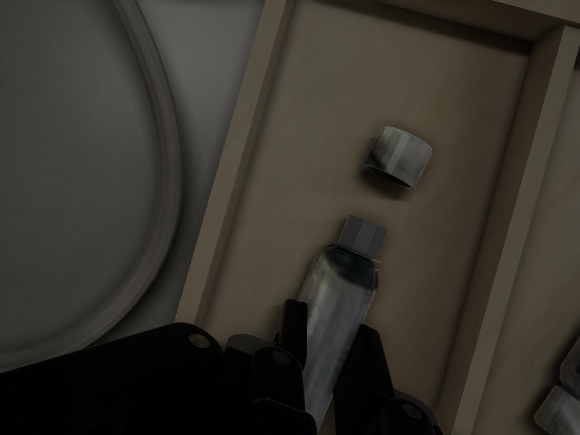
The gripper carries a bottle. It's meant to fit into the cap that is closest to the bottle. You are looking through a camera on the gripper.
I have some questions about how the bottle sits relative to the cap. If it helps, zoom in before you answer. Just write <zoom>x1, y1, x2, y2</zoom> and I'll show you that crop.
<zoom>230, 100, 510, 380</zoom>
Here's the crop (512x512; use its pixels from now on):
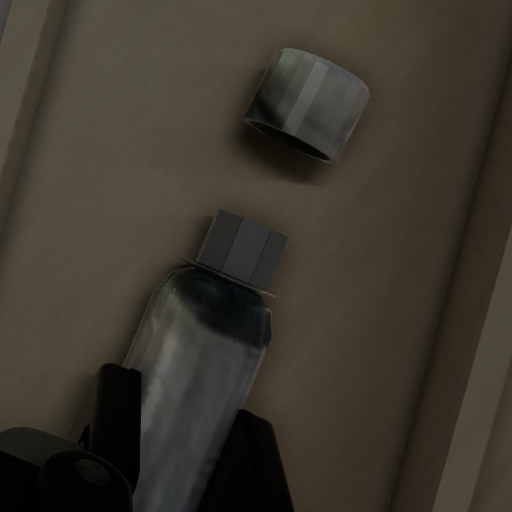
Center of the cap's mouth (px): (289, 140)
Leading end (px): (252, 222)
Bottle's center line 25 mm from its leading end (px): (196, 357)
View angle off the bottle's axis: 88 degrees
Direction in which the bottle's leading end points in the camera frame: [0.38, -0.92, -0.01]
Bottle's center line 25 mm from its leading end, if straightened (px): (186, 352)
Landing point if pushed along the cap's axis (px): (292, 143)
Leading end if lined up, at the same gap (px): (248, 220)
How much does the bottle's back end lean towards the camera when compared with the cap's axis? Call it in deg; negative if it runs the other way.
0
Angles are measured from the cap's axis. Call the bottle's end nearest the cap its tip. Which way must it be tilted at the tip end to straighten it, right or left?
right
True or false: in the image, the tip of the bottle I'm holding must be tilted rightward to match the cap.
True
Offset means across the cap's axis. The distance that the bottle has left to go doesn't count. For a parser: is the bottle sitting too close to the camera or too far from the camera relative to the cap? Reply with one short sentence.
It is too far from the camera.
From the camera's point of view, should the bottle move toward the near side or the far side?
Toward the near side.
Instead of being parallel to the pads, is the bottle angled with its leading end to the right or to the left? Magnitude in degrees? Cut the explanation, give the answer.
1 degree left
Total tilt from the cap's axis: 4 degrees
